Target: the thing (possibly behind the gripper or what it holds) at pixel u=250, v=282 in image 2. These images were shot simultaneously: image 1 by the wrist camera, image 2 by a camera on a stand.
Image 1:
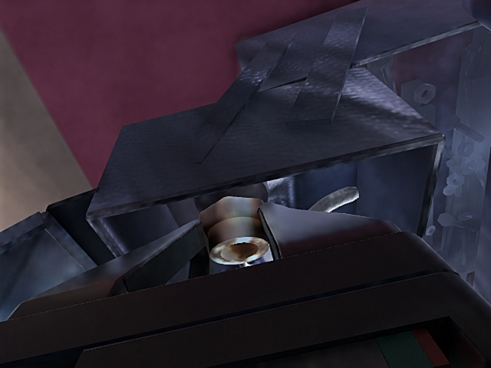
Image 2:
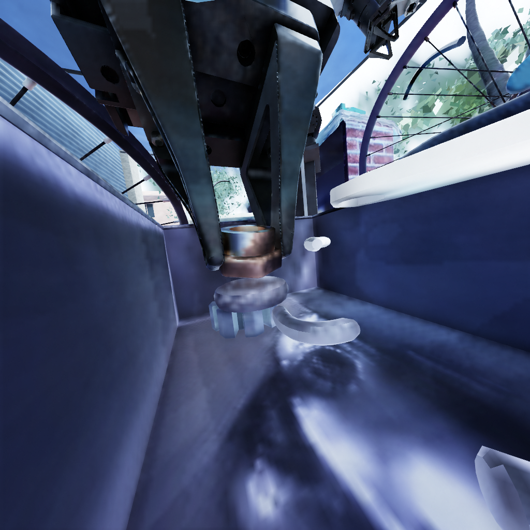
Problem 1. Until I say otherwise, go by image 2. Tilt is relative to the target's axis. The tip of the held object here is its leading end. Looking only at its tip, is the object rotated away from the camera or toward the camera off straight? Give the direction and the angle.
Away from the camera, 14°

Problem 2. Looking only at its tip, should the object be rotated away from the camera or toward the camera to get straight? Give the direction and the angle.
Toward the camera, 14°

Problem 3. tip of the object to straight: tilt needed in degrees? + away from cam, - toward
-14°

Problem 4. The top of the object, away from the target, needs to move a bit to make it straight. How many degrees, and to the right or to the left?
4° to the left

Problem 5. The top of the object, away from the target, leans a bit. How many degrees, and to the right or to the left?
4° to the right

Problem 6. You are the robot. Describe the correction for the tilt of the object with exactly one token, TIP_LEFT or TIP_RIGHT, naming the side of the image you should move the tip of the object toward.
TIP_RIGHT
